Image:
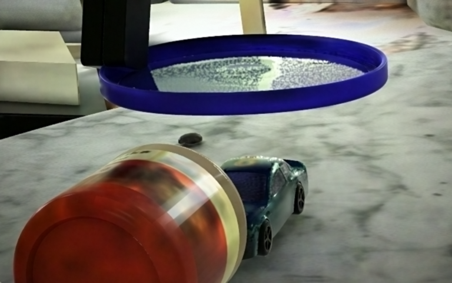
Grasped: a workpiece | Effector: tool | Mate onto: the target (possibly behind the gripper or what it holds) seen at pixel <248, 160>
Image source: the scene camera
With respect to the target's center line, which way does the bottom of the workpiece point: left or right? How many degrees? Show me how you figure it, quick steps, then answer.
Bottom at [243, 83]
10 mm back along its center line: [242, 51]
If it were straight, that would be at [241, 51]
The difference has a component of 0.5 px right
At about 3.3 px/mm, that's 0.5 / 3.3 = 0.2 mm
Its top leans asin(0.2 / 10) = 1° that way, so its bottom points left
Answer: 1 degree left

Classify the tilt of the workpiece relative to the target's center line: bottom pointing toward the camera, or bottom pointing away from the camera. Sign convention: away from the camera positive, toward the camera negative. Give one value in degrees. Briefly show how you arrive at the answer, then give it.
Bottom at [243, 83]
10 mm back along its center line: [242, 51]
If it were straight, that would be at [241, 51]
The difference has a component of 0.1 px toward the camera
At about 0.57 px/mm, that's 0.1 / 0.57 = 0.2 mm
Its top leans asin(0.2 / 10) = 1° that way, so its bottom points away from the camera
Answer: 1
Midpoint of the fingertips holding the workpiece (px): [115, 68]
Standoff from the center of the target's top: 23.9 mm
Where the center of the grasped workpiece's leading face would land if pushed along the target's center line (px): [248, 159]
